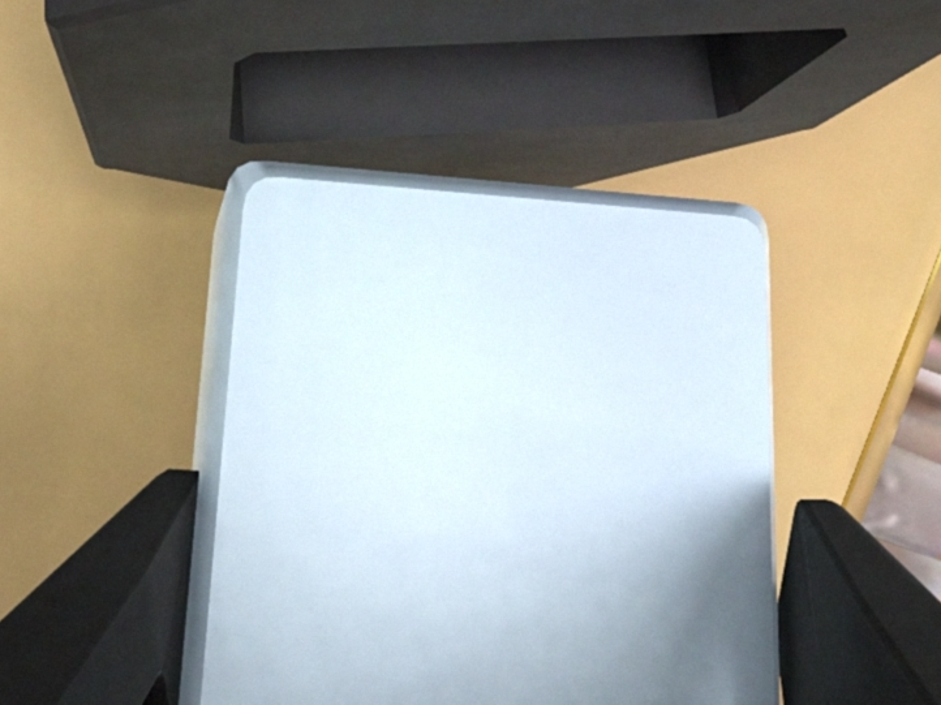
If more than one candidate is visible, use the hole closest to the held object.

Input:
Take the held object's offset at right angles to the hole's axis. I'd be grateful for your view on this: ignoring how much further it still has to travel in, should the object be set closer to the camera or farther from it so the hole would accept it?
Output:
closer
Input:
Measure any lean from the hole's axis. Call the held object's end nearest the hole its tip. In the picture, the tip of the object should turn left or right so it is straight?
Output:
left
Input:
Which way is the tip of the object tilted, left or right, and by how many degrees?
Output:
Right, 7.9 degrees
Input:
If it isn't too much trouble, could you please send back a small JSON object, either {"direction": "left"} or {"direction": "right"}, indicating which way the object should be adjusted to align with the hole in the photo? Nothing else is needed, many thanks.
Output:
{"direction": "right"}
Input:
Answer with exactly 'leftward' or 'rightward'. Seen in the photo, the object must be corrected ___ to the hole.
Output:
rightward
